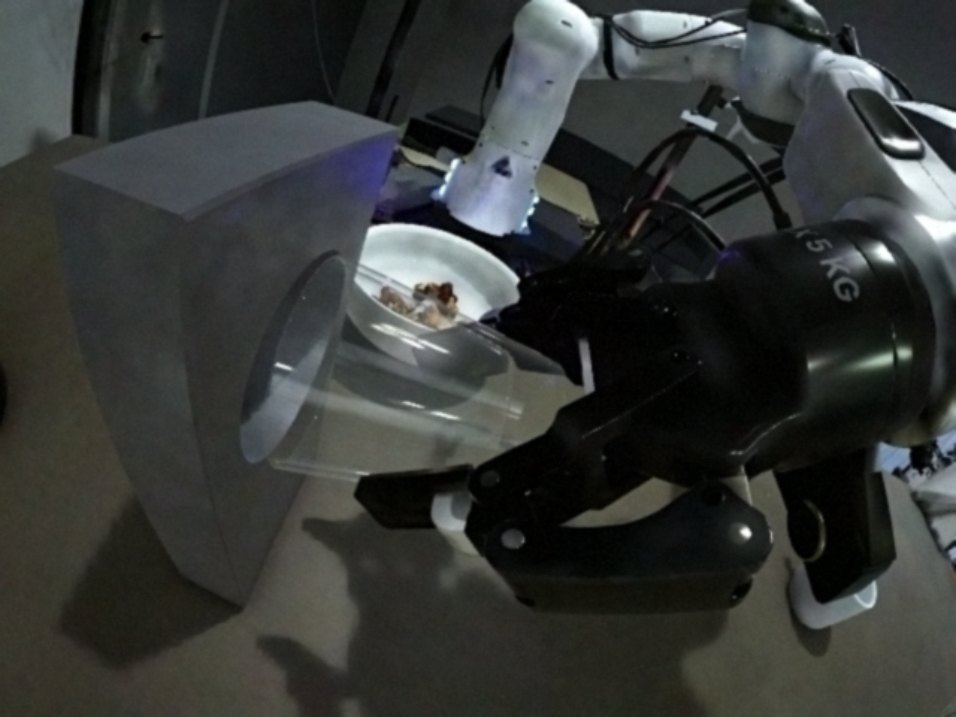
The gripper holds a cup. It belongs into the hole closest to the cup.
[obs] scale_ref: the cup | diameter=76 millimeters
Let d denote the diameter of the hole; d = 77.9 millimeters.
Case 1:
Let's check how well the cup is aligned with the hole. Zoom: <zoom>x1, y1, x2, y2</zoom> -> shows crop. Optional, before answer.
<zoom>60, 50, 600, 590</zoom>
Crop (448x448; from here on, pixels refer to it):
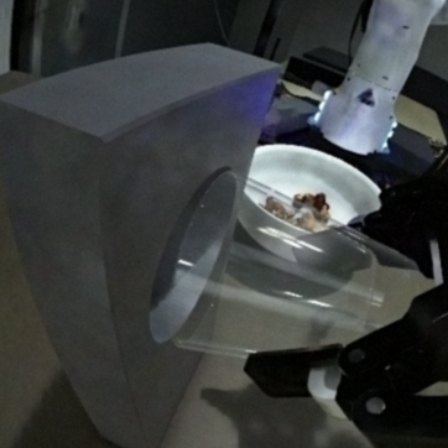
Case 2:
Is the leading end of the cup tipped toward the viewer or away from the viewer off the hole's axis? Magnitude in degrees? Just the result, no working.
Away, 1°
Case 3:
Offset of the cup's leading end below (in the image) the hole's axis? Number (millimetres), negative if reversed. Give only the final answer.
-1
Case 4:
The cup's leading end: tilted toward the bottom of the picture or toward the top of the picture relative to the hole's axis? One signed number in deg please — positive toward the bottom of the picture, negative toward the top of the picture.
5
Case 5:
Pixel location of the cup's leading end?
(207, 259)
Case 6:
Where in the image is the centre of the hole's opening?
(196, 255)
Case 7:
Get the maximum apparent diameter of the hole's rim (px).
189 px
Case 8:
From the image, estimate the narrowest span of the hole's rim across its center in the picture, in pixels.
52 px
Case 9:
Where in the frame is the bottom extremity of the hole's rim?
(164, 341)
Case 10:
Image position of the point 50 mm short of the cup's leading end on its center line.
(321, 294)
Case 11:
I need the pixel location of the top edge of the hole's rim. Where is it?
(234, 172)
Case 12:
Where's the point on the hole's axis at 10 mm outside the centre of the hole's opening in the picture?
(217, 265)
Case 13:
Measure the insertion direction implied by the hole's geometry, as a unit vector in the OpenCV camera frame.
[-0.92, -0.38, -0.13]
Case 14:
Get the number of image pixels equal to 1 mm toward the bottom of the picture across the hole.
2.4
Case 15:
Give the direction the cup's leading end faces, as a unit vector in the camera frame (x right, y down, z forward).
[-0.95, -0.29, -0.12]
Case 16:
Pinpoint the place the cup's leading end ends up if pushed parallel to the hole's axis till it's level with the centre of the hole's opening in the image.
(197, 254)
